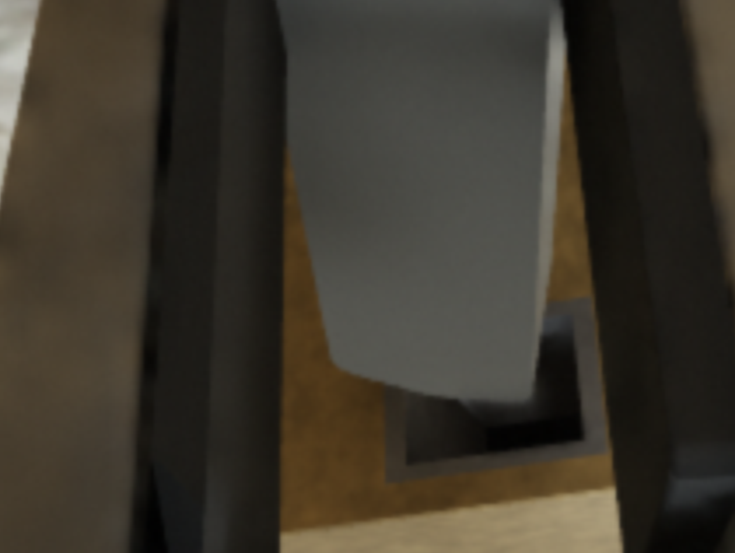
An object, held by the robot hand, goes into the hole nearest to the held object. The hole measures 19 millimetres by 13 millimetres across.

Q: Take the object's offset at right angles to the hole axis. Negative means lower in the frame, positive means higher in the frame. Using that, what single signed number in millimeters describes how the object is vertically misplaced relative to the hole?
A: -1 mm
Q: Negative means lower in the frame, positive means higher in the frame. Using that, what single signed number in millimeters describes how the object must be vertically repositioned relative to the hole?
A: +1 mm
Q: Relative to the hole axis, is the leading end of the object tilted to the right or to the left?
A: left
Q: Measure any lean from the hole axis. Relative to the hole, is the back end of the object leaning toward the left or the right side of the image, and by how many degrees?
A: Toward the right side, 14.9 degrees
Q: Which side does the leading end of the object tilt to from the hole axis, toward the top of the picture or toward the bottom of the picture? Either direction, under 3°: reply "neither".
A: neither
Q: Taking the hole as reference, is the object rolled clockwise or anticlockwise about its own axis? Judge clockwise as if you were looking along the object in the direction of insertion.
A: clockwise
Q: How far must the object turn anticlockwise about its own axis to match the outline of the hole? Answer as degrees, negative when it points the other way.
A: +13.2
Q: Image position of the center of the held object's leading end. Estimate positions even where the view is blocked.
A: (444, 330)
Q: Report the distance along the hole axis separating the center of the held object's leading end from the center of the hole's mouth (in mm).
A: 23 mm
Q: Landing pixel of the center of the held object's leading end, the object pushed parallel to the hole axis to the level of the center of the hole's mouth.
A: (505, 401)
